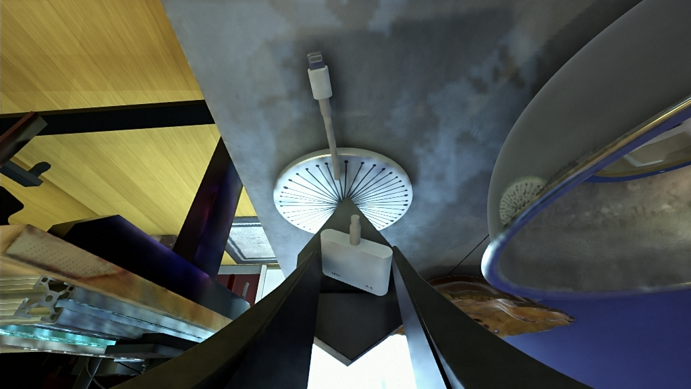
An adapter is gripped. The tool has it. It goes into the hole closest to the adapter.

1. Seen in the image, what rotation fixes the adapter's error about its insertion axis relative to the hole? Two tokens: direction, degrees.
anticlockwise 27

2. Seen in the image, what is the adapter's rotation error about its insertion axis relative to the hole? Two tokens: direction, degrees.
clockwise 27

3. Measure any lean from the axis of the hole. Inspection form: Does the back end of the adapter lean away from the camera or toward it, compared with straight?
The back end leans 22° away from the camera.

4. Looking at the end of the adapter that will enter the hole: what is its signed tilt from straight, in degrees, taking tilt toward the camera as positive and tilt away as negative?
22°

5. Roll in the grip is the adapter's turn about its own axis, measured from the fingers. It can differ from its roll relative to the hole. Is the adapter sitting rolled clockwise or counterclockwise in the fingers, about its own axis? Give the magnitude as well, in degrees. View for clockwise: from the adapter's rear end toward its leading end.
23° clockwise

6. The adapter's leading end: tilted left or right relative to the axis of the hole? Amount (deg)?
6° right

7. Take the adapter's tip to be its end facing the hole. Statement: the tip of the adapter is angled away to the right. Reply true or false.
true

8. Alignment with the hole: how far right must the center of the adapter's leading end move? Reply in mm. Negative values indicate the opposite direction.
-2

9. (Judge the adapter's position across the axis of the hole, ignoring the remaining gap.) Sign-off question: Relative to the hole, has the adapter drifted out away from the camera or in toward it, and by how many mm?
Out away from the camera, 1 mm

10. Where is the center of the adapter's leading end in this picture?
[353, 279]

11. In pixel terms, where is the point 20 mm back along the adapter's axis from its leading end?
[354, 251]

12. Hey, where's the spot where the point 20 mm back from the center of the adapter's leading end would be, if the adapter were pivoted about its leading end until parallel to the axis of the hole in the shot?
[356, 265]

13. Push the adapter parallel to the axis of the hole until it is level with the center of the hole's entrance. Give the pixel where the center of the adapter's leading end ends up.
[353, 283]
